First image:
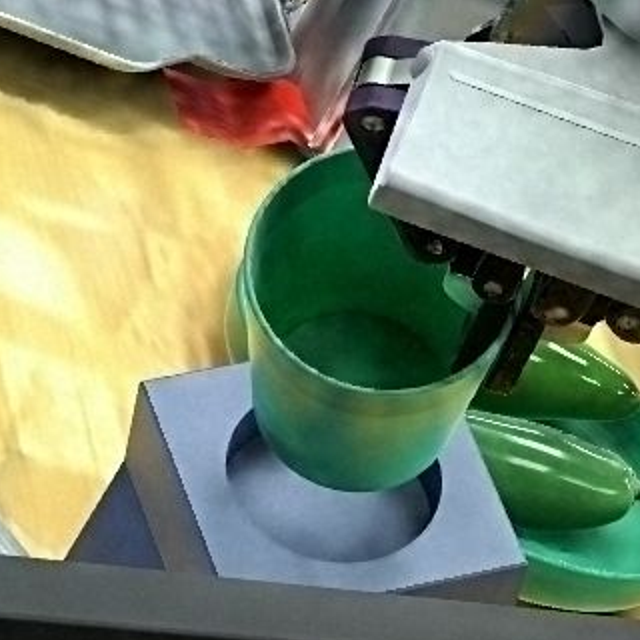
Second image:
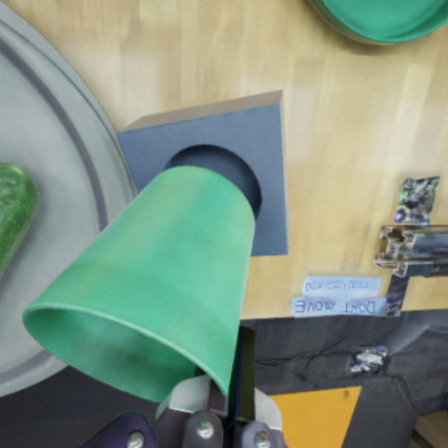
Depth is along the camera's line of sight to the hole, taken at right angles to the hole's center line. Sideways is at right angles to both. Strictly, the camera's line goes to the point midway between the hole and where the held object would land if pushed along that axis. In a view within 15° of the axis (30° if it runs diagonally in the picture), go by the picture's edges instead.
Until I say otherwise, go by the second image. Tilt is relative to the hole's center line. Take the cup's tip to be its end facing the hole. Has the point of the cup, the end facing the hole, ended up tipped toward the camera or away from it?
Toward the camera

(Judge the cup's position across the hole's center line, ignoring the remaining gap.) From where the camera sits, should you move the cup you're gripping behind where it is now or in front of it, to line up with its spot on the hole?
Behind
